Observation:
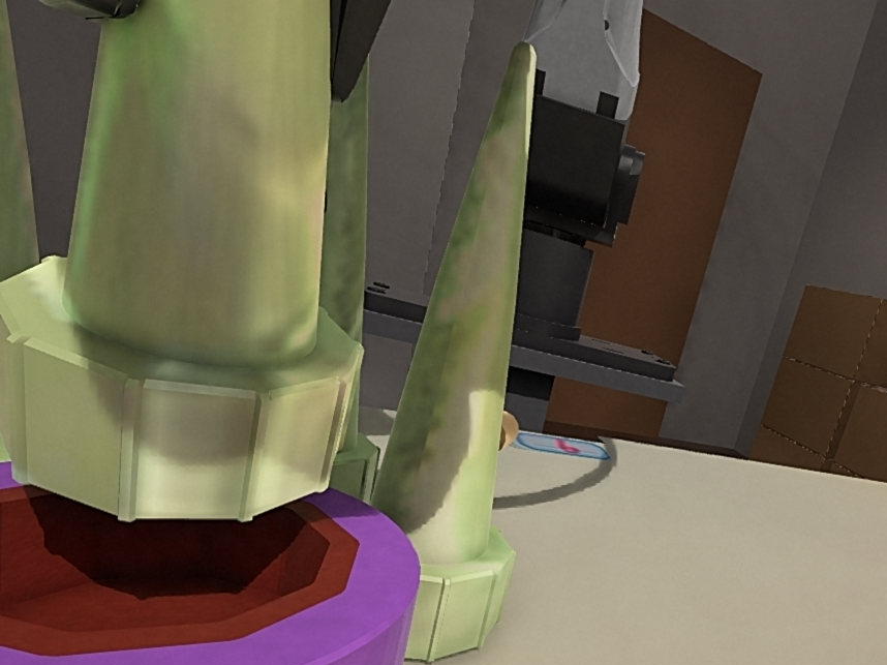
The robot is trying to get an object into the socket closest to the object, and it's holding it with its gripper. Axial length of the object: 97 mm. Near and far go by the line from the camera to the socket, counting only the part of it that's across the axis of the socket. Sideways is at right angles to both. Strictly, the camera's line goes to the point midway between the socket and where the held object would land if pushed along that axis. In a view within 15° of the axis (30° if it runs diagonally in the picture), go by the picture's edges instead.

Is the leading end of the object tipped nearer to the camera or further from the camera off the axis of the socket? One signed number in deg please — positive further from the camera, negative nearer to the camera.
14
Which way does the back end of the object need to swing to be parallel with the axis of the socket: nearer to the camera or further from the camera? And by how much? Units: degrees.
14° further
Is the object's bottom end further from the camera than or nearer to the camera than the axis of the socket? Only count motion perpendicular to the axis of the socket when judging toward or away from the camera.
further
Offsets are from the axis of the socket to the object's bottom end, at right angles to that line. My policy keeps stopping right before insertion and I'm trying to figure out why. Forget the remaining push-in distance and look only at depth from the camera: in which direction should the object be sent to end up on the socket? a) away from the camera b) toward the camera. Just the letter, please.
b
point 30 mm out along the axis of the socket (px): [181, 261]
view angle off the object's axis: 57°
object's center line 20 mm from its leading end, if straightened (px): [205, 267]
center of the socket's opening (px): [157, 544]
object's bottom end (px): [189, 439]
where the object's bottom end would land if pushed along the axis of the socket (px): [183, 508]
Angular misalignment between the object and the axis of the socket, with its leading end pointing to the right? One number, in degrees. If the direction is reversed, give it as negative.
0
